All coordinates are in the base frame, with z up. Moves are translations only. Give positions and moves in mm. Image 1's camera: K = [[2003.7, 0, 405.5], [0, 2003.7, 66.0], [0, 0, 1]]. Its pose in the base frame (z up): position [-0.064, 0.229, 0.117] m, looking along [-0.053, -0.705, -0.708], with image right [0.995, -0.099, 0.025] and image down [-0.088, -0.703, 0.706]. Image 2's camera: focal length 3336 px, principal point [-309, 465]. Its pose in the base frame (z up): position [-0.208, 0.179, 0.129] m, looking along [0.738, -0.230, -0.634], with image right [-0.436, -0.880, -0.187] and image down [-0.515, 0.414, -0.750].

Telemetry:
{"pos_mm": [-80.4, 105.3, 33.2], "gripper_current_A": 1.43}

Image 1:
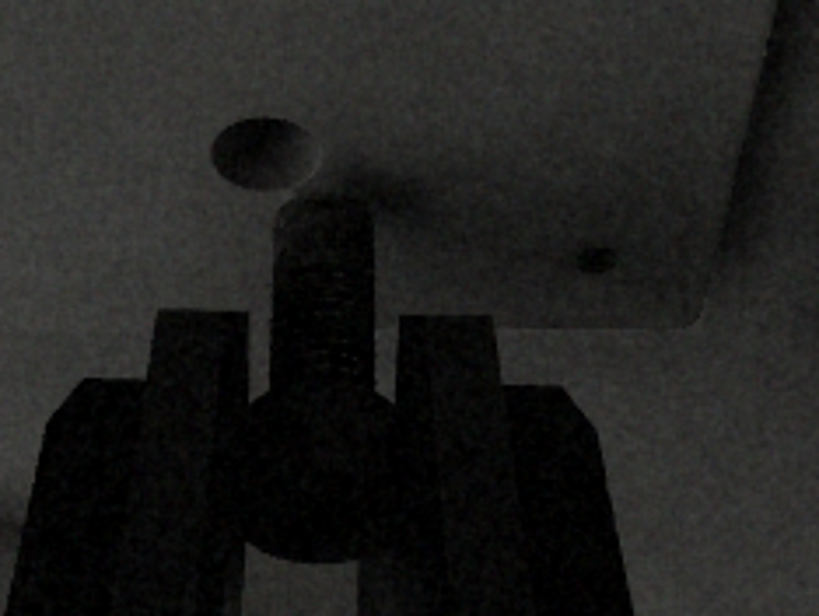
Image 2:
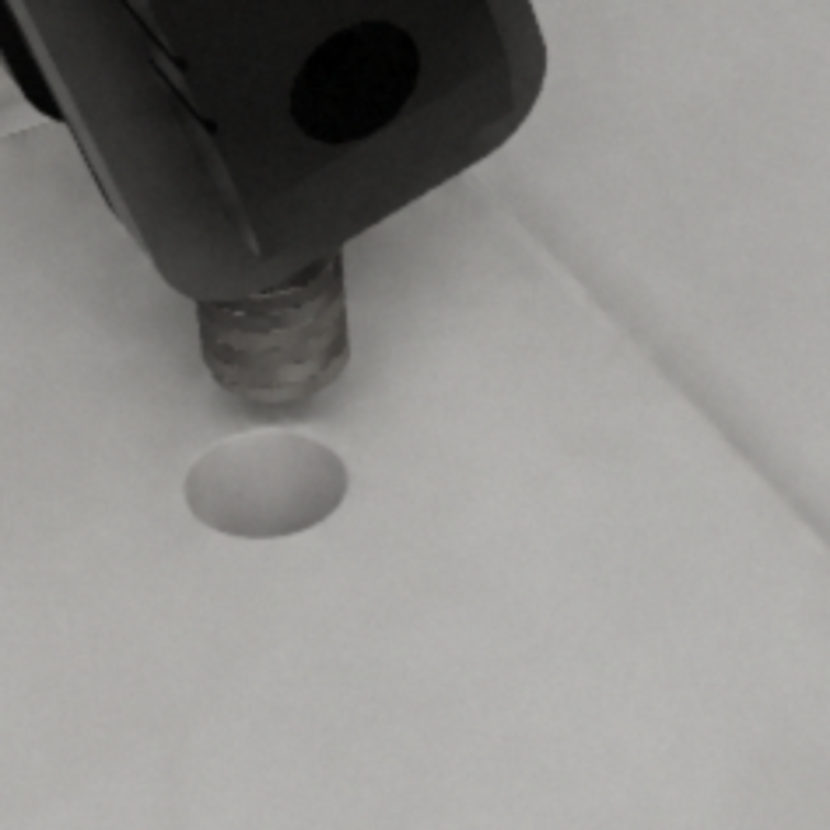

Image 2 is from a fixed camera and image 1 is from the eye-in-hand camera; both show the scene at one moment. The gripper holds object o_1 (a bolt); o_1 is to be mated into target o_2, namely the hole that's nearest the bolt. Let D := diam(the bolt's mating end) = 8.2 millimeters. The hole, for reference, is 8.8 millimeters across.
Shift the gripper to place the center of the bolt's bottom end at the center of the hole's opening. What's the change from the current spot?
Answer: [-4.3, 4.0, -4.4]
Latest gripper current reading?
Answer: 1.43 A
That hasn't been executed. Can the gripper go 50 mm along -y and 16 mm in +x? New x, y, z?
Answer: [-64.4, 55.3, 33.2]
